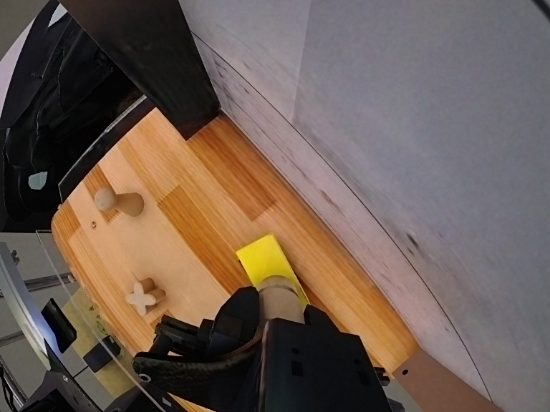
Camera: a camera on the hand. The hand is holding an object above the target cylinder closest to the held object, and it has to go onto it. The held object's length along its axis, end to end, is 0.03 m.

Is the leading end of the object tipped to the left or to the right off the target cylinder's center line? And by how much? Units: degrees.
right, 1°
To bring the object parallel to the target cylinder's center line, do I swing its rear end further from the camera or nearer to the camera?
nearer
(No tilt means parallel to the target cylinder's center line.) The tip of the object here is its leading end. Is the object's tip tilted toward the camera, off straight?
Yes.
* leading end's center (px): (276,309)
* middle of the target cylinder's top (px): (276,306)
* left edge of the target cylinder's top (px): (252,307)
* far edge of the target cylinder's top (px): (277,329)
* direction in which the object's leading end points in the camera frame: [0.01, -0.16, 0.99]
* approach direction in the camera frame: [0.00, 0.09, 1.00]
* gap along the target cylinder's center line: 5.2 mm
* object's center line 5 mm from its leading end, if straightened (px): (276,312)
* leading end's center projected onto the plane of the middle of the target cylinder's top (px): (276,307)
